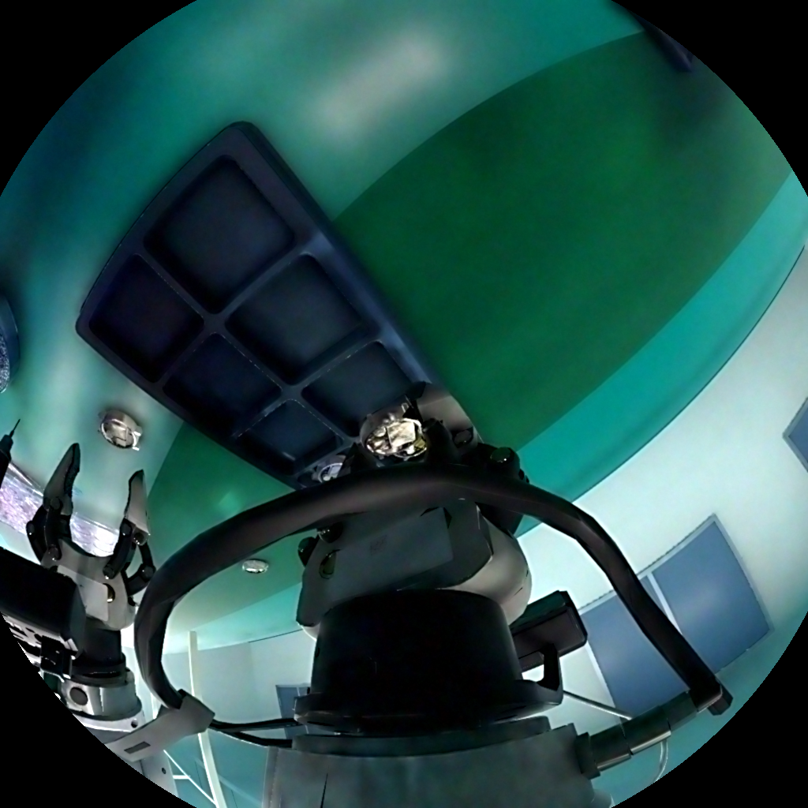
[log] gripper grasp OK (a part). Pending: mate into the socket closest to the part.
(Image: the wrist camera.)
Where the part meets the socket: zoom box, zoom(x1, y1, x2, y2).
zoom(250, 260, 540, 550)
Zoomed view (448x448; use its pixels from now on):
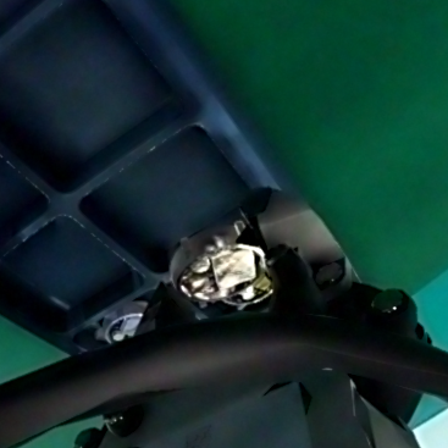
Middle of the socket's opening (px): [175, 208]
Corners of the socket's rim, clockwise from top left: [72, 205], [197, 119], [268, 211], [158, 277]
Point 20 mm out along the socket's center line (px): [182, 239]
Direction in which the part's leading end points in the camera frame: [-0.31, -0.74, 0.60]
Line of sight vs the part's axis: 56.0°
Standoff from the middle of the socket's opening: 33.8 mm
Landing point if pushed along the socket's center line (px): [198, 199]
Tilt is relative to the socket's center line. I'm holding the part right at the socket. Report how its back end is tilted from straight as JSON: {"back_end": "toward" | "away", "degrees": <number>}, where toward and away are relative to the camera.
{"back_end": "away", "degrees": 8.2}
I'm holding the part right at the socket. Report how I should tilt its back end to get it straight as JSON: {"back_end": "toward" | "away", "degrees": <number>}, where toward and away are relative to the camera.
{"back_end": "toward", "degrees": 8.2}
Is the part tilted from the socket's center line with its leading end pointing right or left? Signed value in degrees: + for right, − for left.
-2.5
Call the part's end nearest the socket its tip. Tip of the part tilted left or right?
Left
